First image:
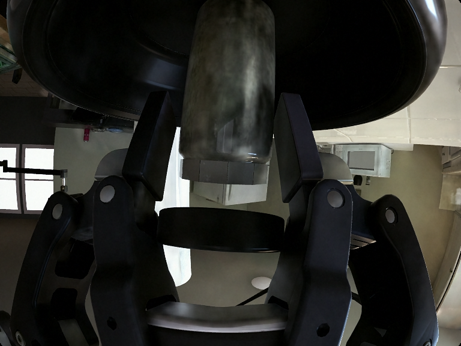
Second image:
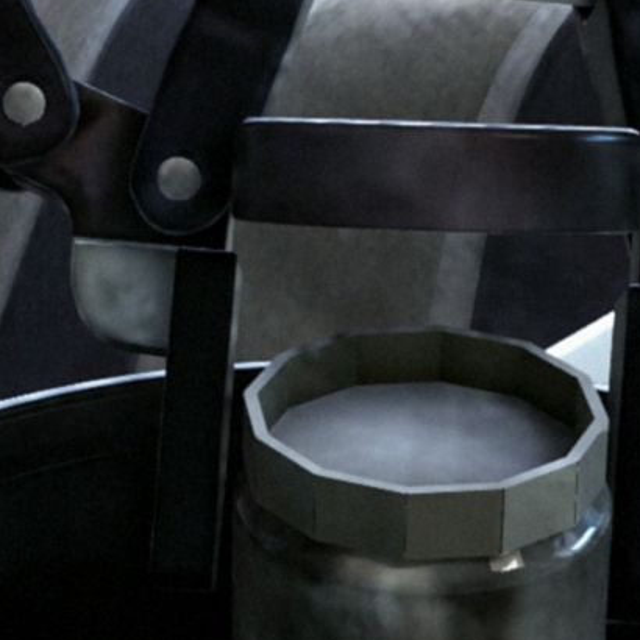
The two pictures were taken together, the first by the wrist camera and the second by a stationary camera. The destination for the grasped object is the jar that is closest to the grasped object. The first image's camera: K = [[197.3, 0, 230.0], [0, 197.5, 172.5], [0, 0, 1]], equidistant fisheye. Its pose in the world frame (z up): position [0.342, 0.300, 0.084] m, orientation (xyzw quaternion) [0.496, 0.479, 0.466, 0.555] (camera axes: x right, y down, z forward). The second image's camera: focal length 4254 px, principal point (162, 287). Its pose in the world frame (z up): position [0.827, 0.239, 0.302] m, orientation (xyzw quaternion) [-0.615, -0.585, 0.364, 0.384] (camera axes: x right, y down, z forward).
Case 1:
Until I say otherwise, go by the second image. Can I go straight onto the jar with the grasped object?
No. Swing the grasped object's back end 23° to the near side, pivoting on its leading end. Move the grasped object 18 mm to the near side. Then slide it straight on.
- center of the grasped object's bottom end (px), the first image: (221, 218)
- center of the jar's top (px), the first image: (223, 179)
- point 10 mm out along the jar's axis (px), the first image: (221, 201)
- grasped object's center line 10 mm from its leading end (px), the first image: (219, 246)
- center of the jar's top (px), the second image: (425, 405)
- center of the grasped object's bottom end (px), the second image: (436, 225)
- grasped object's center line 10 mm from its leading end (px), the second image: (439, 133)
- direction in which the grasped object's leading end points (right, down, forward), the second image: [-0.03, 1.00, 0.05]
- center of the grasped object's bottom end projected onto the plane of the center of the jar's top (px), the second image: (432, 331)
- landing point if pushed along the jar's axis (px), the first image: (223, 183)

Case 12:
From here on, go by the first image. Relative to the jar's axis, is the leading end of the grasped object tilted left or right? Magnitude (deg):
0°

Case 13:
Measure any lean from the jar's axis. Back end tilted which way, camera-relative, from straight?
Toward the camera.

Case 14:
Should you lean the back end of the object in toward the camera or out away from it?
away
